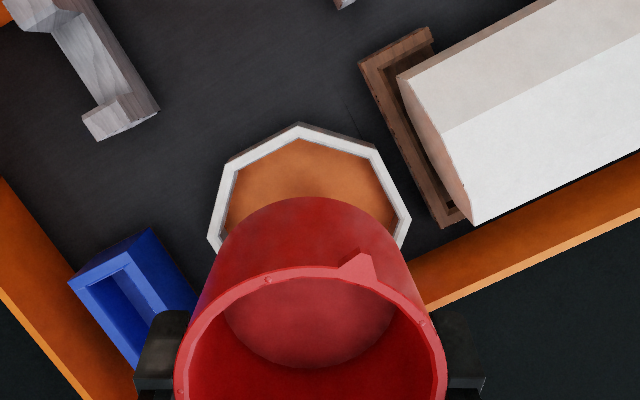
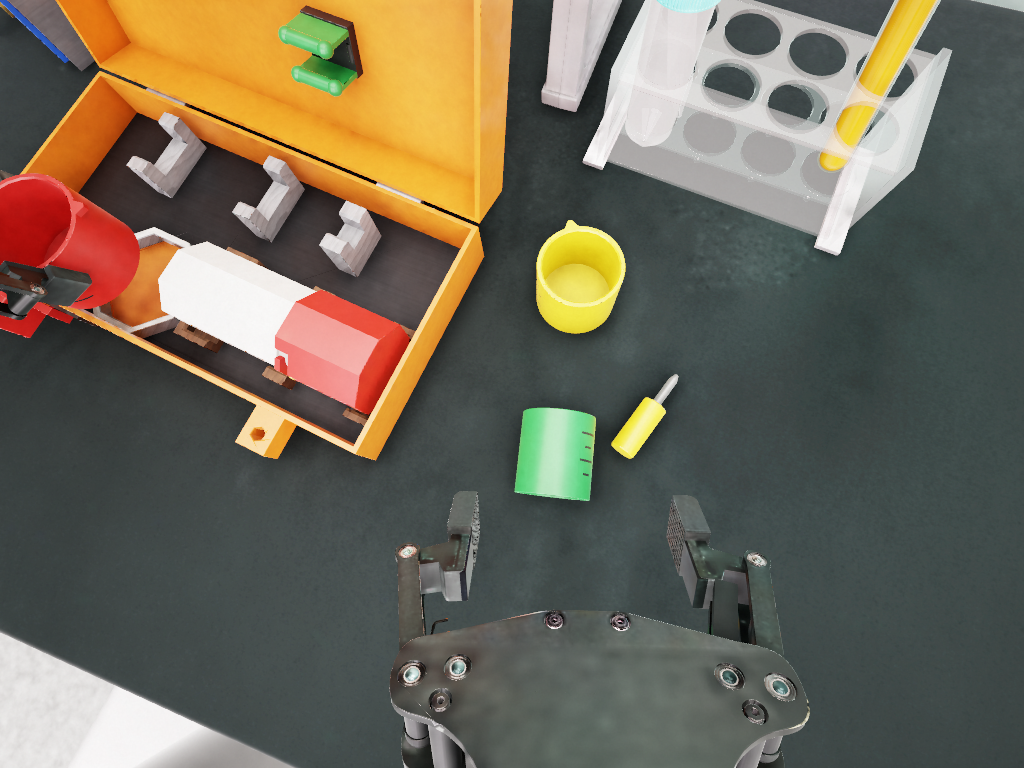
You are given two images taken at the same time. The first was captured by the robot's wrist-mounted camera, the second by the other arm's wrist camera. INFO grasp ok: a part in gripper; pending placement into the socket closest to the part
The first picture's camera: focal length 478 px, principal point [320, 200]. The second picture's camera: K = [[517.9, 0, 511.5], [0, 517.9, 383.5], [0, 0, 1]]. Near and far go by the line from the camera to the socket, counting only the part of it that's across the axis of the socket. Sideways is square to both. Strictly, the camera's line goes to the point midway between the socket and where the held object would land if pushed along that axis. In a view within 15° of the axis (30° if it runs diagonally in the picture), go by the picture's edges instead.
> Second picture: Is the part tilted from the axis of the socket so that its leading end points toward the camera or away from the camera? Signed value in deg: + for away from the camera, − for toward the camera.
1
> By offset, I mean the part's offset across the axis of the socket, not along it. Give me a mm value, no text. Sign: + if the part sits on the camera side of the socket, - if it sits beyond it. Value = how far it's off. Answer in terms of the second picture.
-1.8
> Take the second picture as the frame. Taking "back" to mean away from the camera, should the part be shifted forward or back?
forward
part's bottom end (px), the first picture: [309, 288]
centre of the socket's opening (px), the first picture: [308, 229]
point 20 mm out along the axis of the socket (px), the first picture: [307, 252]
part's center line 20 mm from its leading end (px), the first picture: [310, 328]
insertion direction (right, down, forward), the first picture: [0.00, -0.30, 0.95]
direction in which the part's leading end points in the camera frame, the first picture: [-0.03, -0.32, 0.95]
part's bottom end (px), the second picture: [91, 262]
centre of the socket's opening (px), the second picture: [141, 278]
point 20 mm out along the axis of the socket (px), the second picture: [116, 263]
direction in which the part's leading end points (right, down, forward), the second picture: [0.04, 0.20, 0.98]
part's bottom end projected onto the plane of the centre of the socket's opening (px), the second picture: [133, 285]
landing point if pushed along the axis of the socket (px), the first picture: [311, 246]
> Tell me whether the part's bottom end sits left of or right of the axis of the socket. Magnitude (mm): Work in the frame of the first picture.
1.1 mm right
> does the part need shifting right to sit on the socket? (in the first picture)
no
